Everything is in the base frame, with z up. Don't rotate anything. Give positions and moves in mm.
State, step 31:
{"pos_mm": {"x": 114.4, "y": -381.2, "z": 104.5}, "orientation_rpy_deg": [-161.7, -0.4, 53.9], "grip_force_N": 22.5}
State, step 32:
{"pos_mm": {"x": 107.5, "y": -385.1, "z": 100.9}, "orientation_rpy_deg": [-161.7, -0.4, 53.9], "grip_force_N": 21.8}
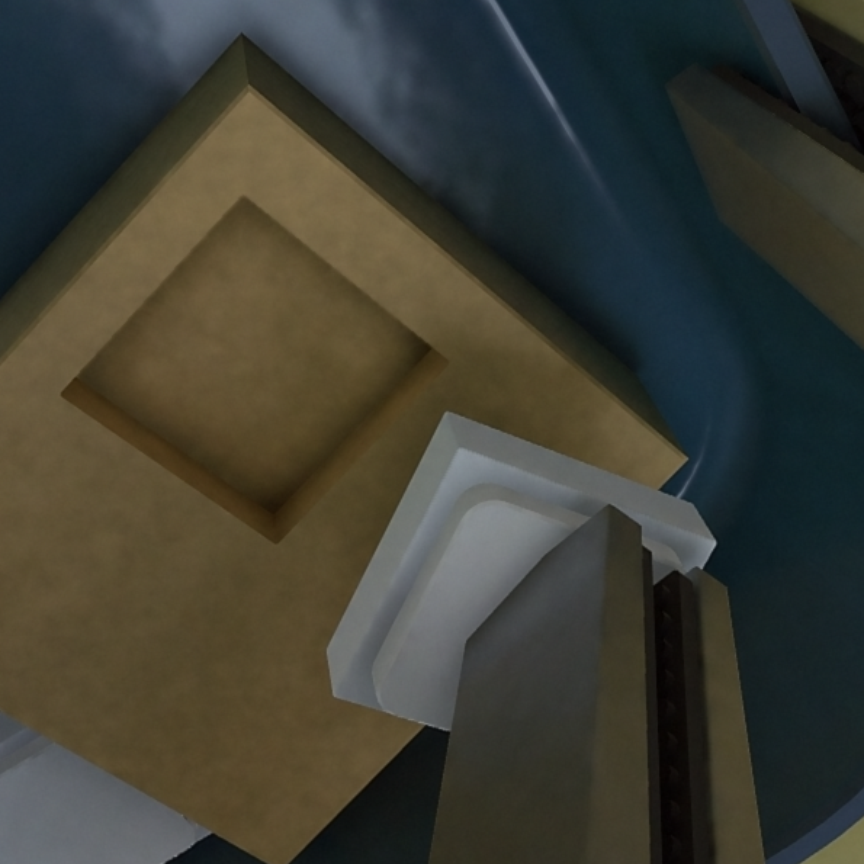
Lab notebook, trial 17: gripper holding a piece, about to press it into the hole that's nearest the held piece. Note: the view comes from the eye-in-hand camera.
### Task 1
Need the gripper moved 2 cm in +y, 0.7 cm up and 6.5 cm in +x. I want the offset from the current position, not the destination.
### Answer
{"x": 65.0, "y": 20.0, "z": 7.0}

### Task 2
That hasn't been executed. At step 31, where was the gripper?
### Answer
{"x": 114.4, "y": -381.2, "z": 104.5}

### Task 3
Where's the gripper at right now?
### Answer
{"x": 107.5, "y": -385.1, "z": 100.9}
